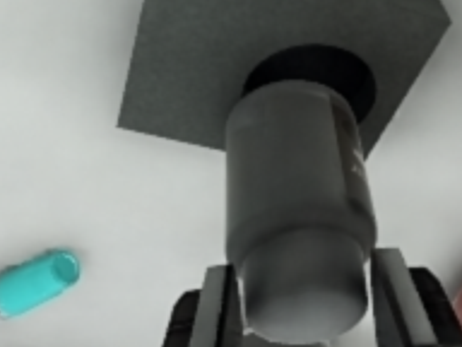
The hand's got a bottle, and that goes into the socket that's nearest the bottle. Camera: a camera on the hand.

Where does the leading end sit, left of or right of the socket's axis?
Left

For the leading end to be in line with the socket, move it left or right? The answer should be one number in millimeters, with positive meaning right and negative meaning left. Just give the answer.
7.3

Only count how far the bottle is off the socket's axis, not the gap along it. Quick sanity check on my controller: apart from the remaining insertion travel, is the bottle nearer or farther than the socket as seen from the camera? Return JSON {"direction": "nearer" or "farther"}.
{"direction": "farther"}
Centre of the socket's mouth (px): (309, 98)
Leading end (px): (290, 125)
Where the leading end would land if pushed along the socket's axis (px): (290, 124)
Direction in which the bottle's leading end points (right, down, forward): [-0.08, -0.65, 0.75]
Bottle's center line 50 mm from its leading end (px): (301, 244)
